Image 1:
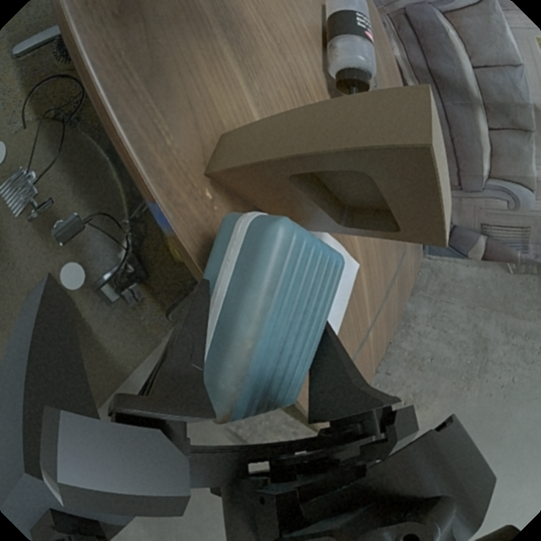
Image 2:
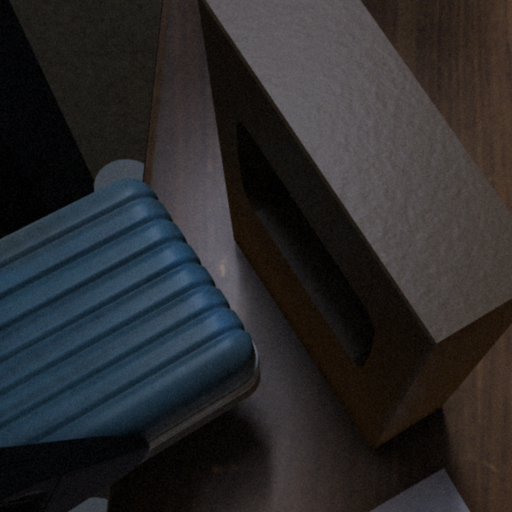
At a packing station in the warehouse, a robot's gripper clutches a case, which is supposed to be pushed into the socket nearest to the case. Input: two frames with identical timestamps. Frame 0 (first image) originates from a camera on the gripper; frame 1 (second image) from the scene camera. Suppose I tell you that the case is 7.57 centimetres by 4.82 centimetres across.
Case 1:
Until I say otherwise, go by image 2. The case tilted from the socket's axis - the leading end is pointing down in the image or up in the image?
Up
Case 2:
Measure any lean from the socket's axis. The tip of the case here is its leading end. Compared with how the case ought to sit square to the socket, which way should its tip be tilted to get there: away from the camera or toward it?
Away from the camera
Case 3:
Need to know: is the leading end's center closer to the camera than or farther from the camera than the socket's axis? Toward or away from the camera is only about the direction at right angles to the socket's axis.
Farther
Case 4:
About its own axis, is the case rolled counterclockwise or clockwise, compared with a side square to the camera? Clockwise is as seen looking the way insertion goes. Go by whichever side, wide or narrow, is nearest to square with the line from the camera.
Counterclockwise
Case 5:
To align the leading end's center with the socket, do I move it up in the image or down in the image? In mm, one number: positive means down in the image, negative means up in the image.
5.3
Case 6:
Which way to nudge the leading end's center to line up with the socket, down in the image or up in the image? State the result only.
Down
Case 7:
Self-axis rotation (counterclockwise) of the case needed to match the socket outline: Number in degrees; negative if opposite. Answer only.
1
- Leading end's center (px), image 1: (292, 231)
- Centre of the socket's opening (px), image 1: (350, 206)
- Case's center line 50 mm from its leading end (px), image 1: (265, 311)
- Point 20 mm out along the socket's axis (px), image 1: (343, 236)
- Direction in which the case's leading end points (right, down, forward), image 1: [0.31, -0.95, 0.03]
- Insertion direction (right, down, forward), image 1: [0.29, -0.95, 0.07]
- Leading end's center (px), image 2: (212, 280)
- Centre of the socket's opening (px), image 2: (302, 252)
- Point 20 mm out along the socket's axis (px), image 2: (246, 282)
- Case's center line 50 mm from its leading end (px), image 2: (74, 357)
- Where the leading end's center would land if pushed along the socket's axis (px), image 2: (277, 247)
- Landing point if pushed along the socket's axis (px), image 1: (303, 193)
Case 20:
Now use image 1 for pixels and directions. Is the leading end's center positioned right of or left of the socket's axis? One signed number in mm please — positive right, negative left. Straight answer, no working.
-30.2
